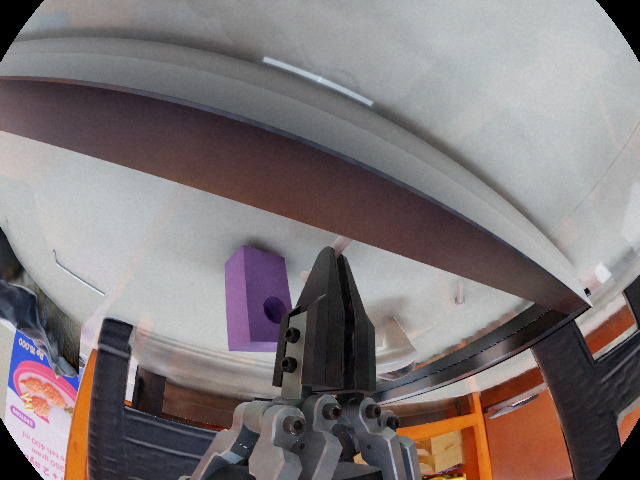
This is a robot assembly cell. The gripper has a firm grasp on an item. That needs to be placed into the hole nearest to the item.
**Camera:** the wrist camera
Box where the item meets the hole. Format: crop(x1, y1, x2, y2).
crop(240, 220, 380, 360)
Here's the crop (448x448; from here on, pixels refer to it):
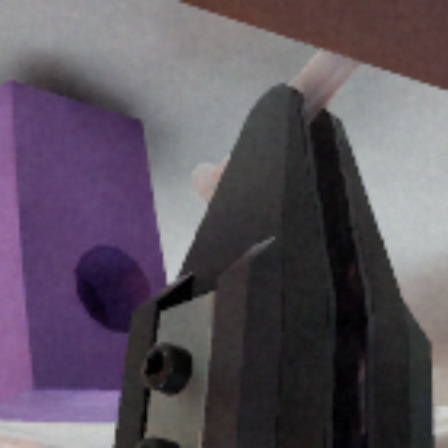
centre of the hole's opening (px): [114, 288]
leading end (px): [217, 195]
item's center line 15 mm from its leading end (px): [284, 121]
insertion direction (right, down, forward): [-0.69, 0.51, 0.51]
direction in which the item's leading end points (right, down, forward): [-0.64, 0.74, 0.20]

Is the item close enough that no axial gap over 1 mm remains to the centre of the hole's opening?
no
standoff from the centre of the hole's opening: 28.4 mm
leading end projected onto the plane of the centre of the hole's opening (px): [105, 265]
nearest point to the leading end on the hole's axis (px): [228, 221]
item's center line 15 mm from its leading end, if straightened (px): [290, 148]

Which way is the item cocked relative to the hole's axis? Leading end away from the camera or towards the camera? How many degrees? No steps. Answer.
16.8 deg towards

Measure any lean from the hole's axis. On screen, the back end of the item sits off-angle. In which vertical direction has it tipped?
Up

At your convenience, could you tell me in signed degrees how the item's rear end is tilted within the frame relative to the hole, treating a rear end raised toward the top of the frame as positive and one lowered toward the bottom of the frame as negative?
+15.1°

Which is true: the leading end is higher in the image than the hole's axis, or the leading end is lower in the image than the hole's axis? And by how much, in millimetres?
4.0 mm higher

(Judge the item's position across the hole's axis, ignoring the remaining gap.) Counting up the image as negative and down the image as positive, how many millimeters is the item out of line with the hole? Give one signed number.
-4.0 mm
